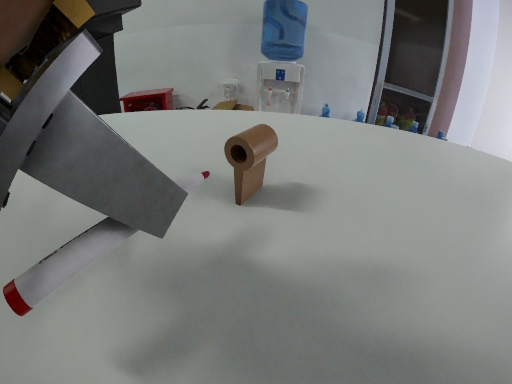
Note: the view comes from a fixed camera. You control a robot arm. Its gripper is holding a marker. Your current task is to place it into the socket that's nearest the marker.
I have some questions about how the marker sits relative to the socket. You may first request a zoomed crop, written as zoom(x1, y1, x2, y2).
zoom(150, 110, 250, 210)
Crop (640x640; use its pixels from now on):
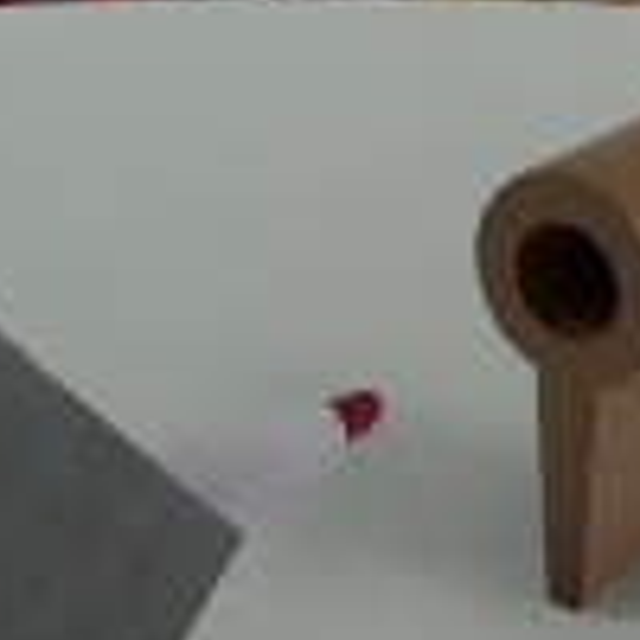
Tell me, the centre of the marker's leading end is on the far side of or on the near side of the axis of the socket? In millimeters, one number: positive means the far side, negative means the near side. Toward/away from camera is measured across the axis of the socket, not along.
+4.6
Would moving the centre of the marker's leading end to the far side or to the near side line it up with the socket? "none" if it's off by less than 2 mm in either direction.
near side
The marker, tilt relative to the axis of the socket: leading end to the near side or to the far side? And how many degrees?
far side, 2°
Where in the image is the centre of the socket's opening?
[566, 283]
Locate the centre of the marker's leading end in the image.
[378, 399]
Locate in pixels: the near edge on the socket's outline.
[608, 257]
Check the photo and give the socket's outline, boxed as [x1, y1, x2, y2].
[515, 222, 619, 342]
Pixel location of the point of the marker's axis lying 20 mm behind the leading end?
[219, 492]
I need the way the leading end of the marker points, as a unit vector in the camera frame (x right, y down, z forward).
[0.52, -0.43, 0.73]
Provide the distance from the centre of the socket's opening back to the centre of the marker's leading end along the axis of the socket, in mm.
24.4 mm
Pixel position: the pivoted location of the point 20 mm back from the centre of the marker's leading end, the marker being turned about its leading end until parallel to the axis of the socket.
[219, 501]
